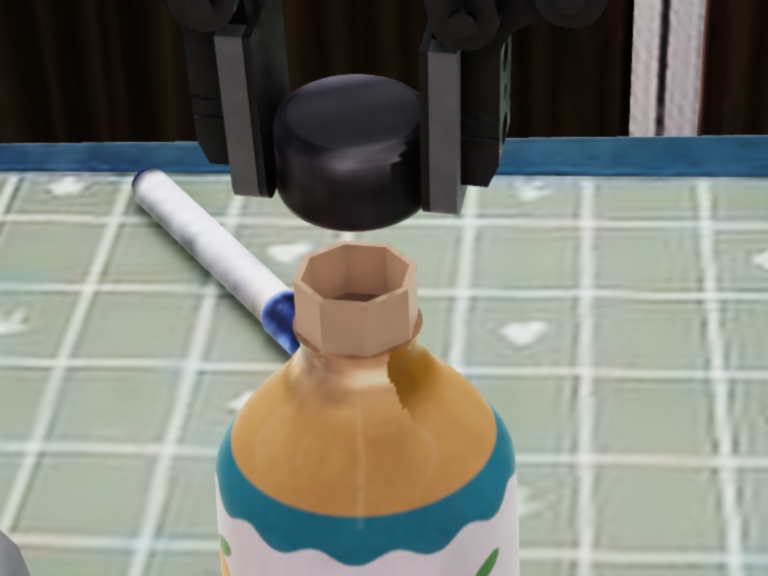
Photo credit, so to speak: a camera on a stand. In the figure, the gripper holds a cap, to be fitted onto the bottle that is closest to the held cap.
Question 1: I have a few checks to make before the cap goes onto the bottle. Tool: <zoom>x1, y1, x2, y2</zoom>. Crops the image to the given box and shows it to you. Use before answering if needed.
<zoom>160, 40, 510, 390</zoom>
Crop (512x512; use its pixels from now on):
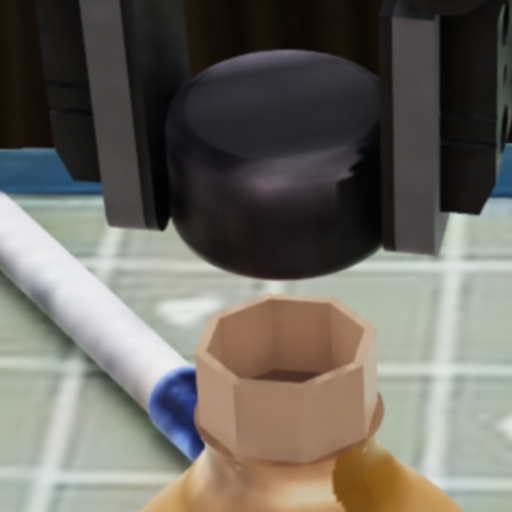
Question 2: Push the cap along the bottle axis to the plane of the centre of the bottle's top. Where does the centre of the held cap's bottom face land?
[294, 357]
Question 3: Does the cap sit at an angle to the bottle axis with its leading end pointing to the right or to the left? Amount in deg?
left, 1°
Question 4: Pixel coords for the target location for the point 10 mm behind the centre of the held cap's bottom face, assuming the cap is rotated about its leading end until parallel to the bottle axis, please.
[283, 153]
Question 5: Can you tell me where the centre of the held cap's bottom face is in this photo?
[286, 220]
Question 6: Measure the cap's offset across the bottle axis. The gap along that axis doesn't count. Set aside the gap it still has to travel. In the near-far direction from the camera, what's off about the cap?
It's too near the camera.
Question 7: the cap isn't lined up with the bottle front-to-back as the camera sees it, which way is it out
forward, toward the camera
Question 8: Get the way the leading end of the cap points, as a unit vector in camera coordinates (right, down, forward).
[0.02, 0.80, 0.60]
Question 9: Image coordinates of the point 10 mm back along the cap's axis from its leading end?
[284, 155]
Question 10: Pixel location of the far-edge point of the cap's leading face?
[283, 158]
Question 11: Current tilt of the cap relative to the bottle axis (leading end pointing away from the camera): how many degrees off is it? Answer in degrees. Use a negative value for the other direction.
4
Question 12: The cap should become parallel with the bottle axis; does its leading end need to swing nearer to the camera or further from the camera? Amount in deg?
nearer, 4°
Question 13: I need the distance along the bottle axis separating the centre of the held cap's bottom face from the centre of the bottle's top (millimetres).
21 mm
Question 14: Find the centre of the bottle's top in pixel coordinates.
[284, 339]
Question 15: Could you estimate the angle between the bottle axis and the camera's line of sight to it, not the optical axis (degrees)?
57°
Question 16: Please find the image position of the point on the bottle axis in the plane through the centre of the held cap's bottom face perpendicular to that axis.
[277, 203]
